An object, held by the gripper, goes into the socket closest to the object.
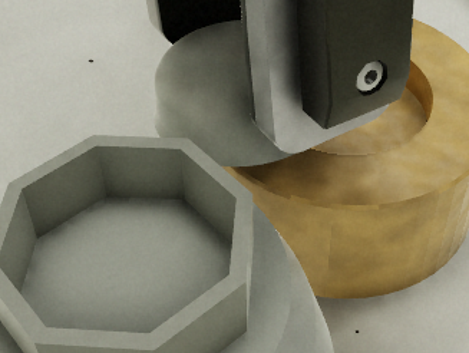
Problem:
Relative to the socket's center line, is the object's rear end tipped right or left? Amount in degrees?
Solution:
left, 4°
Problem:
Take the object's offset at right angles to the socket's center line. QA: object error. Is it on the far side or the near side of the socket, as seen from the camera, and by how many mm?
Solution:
Near side, 10 mm
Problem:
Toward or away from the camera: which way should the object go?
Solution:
Away from the camera
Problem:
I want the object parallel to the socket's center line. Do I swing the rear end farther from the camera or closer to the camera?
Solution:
closer
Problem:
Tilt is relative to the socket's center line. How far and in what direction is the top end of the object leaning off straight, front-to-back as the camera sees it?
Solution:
7° away from the camera
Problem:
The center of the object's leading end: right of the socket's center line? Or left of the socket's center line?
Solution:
left
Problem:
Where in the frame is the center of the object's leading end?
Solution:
[242, 108]
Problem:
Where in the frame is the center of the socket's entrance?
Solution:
[344, 91]
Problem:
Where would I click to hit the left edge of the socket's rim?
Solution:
[257, 88]
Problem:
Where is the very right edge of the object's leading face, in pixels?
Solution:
[332, 107]
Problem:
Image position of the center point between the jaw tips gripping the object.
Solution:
[260, 74]
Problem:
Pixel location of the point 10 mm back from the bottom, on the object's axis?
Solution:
[238, 58]
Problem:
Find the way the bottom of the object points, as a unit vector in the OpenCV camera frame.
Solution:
[0.08, 0.81, 0.58]
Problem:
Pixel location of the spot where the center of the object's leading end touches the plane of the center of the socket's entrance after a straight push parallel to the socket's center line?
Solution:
[242, 127]
